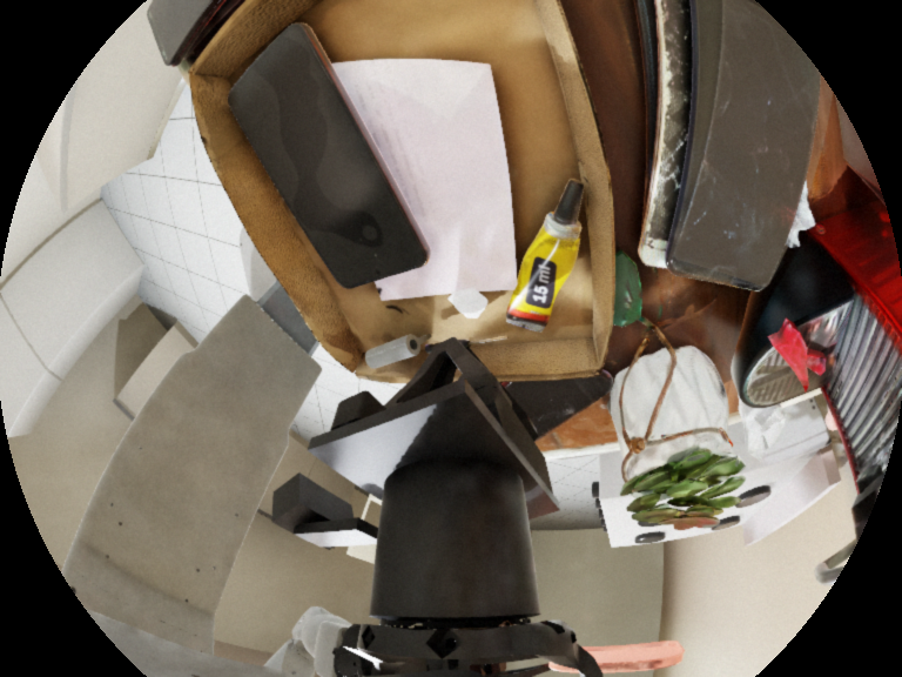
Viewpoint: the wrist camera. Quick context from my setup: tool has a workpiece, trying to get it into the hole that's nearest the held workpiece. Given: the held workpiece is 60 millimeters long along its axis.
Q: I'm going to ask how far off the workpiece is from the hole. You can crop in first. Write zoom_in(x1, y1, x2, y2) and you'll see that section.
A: zoom_in(370, 280, 490, 400)
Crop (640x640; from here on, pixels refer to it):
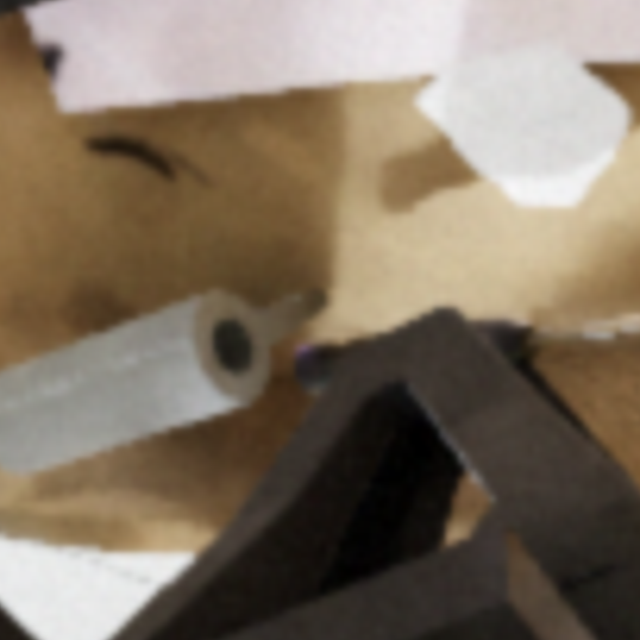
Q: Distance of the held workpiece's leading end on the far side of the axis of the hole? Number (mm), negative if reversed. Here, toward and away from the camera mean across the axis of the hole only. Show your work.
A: Leading end at [308, 368], hole at [233, 346]
Gap along the axis ≈ 4.8 mm
Pushed straight in, it lands at [279, 378]
Its miss has a component of 33.4 px further from the camera
Scale that way ≈ 4.82 px/mm
Offset = 33.4 / 4.82 = 6.9 mm
Answer: 6.9
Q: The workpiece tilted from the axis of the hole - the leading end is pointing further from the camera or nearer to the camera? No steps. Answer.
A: Further
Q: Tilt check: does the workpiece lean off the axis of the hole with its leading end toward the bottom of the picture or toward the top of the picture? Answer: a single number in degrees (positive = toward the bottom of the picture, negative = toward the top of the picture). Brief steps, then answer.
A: Leading end at [308, 368]
30 mm back along its center line: [501, 342]
If it were straight, that would be at [505, 304]
The difference has a component of 35.3 px toward the bottom of the picture
At about 8.58 px/mm, that's 35.3 / 8.58 = 4.1 mm
Its tail end leans asin(4.1 / 30) = 8° that way, so its leading end points toward the top of the picture
Answer: -8
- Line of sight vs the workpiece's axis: 49 degrees
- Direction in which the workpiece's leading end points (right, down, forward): [-0.79, 0.12, 0.60]
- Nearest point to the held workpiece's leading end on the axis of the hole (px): [261, 335]
